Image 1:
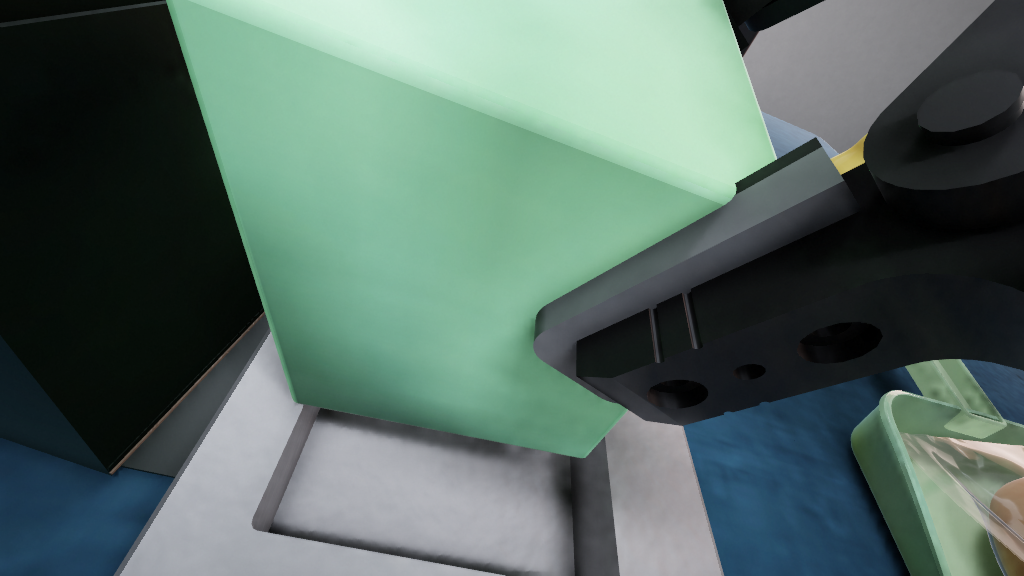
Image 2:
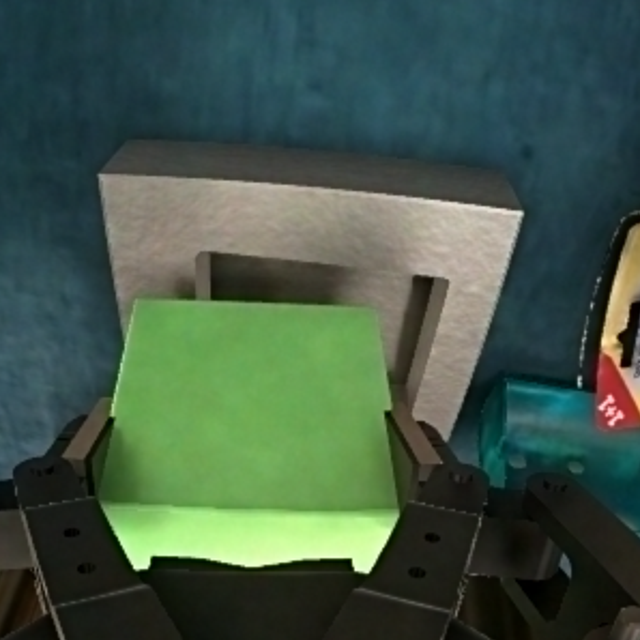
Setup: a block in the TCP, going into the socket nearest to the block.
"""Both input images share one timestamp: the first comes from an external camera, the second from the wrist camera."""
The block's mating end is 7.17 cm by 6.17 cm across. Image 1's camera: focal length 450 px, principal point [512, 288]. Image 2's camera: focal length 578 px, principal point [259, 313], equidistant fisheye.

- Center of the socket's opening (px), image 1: [472, 382]
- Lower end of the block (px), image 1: [468, 303]
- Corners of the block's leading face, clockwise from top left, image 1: [387, 195], [579, 240], [586, 461], [285, 406]
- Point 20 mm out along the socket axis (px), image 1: [499, 327]
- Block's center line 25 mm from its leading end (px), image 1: [485, 228]
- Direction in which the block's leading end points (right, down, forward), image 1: [-0.22, 0.66, 0.71]
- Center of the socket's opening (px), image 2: [313, 348]
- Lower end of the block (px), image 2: [252, 367]
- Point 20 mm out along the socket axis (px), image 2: [308, 392]
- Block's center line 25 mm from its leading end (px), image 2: [248, 431]
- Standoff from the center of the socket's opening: 6.4 mm
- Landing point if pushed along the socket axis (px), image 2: [255, 354]
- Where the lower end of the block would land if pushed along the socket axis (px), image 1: [461, 320]

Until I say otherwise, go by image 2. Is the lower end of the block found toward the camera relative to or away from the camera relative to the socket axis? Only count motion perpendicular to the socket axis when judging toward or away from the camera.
Away

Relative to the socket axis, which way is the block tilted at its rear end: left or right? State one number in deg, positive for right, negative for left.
6

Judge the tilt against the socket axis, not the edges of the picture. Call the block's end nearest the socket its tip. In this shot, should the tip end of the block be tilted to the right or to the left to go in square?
It should be tilted to the right.

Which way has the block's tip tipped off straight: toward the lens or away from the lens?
Toward the lens, by 5°.

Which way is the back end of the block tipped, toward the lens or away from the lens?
Away from the lens

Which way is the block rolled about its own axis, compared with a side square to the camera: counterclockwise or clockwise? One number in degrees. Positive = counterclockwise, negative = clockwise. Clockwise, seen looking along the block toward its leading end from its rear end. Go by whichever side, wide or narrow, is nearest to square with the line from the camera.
2

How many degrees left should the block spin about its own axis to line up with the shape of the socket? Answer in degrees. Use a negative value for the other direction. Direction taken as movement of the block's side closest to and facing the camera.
1

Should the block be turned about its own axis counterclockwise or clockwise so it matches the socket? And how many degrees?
Counterclockwise, 1°

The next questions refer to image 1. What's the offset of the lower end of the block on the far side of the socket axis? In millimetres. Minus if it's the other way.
17.6

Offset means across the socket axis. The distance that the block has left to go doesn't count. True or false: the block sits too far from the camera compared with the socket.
True

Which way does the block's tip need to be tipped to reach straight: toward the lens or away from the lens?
Toward the lens, by 7°.

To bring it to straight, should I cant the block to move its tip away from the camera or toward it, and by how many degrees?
Tip toward the camera, 7°
